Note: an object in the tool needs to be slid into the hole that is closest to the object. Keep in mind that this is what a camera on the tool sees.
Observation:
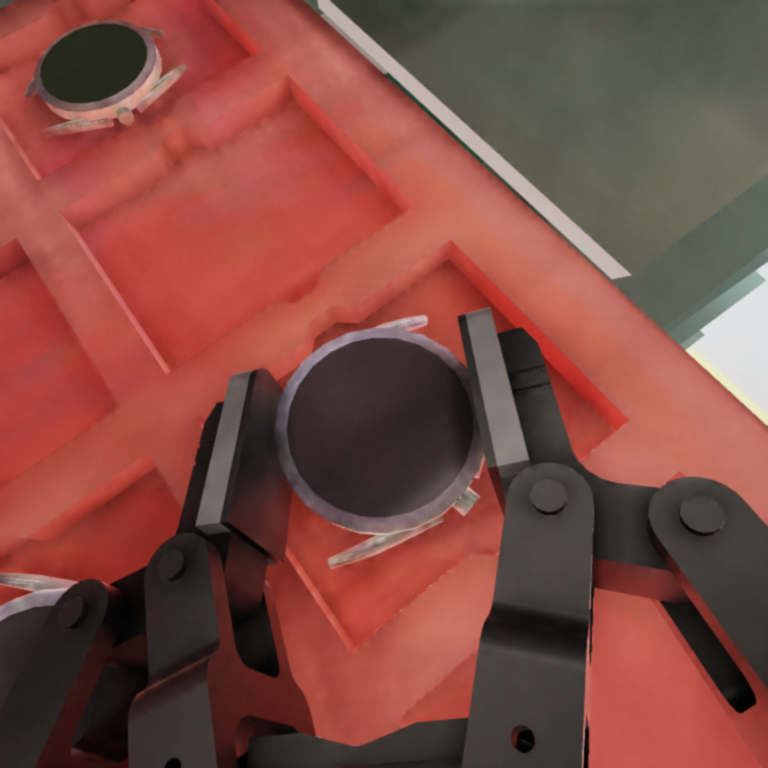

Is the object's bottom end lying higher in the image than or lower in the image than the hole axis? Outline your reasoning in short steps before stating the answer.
Bottom at (382, 434), hole at (407, 419)
Gap along the axis ≈ 17.5 mm
Pushed straight in, it lands at (386, 451)
Its miss has a component of 31.8 px toward the bottom of the picture
Scale that way ≈ 3.65 px/mm
Offset = 31.8 / 3.65 = 8.7 mm
So: Lower

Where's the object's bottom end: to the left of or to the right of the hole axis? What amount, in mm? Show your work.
Bottom at (382, 434), hole at (407, 419)
Gap along the axis ≈ 17.5 mm
Pushed straight in, it lands at (386, 451)
Its miss has a component of 20.9 px left
Scale that way ≈ 3.75 px/mm
Offset = 20.9 / 3.75 = 5.6 mm
So: 5.6 mm left

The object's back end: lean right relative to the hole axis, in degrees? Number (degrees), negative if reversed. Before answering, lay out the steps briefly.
Bottom at (382, 434)
10 mm back along its center line: (379, 422)
If it were straight, that would be at (379, 423)
The difference has a component of 0.0 px left
At about 4.63 px/mm, that's 0.0 / 4.63 = 0.0 mm
Its back end leans asin(0.0 / 10) = 0° that way
So: 0

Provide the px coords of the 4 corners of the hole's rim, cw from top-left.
(186, 407), (442, 229), (643, 432), (360, 670)

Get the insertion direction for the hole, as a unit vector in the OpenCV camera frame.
[0.06, 0.34, 0.94]

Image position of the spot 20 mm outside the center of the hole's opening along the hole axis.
(405, 395)

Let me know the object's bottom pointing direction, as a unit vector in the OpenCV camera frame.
[0.06, 0.35, 0.93]
